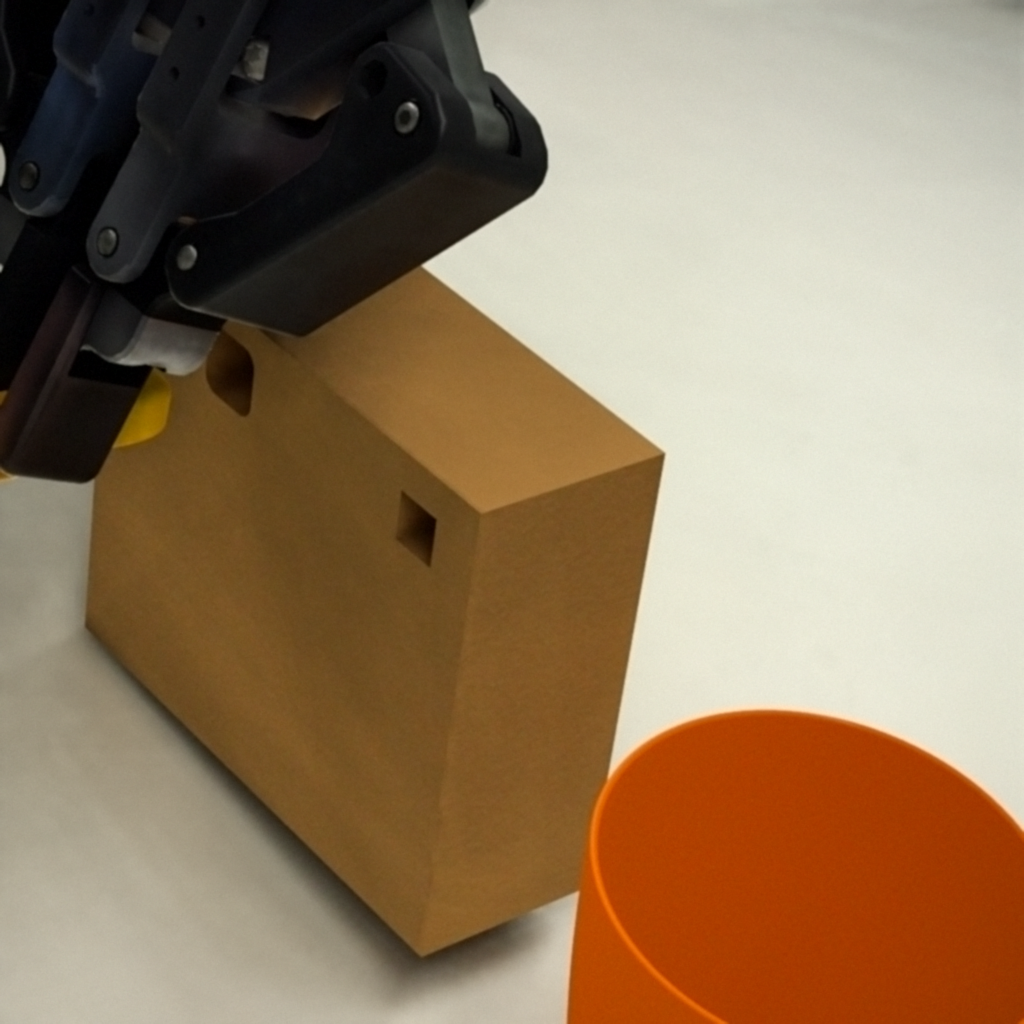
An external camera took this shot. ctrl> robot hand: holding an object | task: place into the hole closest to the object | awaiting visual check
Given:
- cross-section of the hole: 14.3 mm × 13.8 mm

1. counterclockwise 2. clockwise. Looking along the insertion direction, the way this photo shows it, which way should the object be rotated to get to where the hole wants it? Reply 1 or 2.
1

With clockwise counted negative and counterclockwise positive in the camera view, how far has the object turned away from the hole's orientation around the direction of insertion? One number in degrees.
-6°

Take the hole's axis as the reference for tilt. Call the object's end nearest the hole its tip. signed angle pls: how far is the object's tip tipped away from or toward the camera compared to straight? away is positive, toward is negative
+2°

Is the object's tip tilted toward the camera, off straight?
No.
